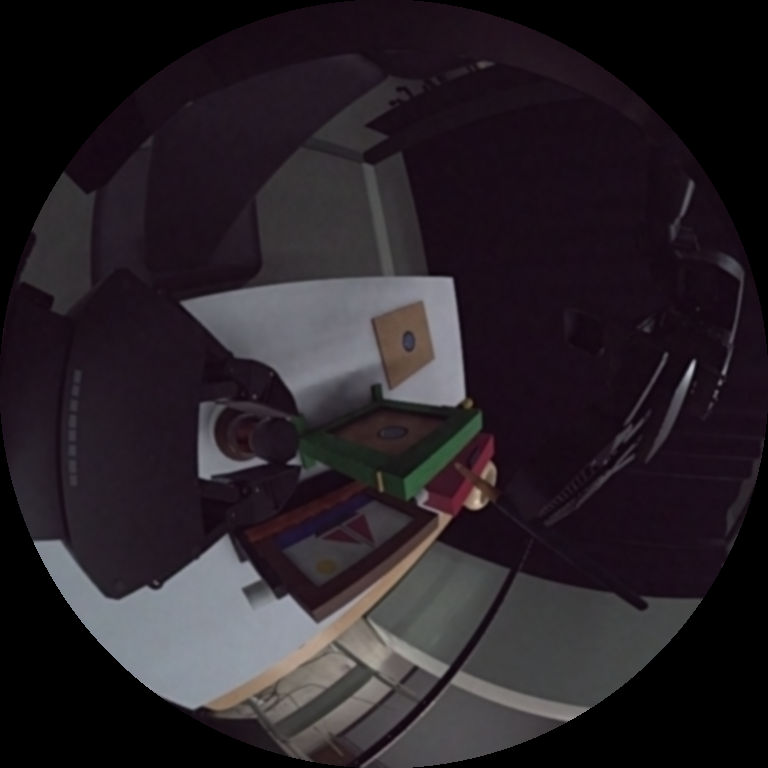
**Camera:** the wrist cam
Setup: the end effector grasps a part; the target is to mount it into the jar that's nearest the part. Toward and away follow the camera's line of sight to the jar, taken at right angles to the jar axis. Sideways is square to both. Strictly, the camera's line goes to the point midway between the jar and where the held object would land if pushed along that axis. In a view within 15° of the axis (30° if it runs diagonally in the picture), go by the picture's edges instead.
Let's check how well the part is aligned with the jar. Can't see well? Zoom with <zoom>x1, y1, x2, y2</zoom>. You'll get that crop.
<zoom>210, 380, 310, 480</zoom>
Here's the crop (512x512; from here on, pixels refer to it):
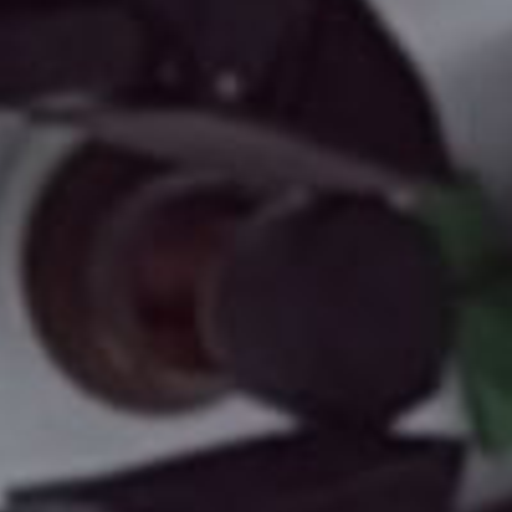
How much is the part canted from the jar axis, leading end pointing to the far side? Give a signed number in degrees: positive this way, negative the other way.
-8
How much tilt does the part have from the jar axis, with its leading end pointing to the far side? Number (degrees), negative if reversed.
-8
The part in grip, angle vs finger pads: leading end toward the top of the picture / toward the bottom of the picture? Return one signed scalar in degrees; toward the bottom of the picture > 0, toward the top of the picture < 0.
0
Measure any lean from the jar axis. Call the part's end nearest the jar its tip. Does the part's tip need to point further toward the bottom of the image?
No
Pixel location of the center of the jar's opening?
(209, 295)
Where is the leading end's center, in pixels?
(248, 310)
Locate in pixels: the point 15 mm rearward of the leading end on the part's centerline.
(313, 311)
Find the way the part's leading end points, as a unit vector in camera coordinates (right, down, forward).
[-0.91, 0.13, 0.40]
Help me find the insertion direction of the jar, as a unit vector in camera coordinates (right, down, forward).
[-0.74, -0.06, 0.67]
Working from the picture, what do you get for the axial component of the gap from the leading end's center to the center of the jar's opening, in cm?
1.04
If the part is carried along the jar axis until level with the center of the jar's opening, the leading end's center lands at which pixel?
(223, 293)
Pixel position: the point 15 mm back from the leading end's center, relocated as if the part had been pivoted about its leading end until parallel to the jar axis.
(287, 336)
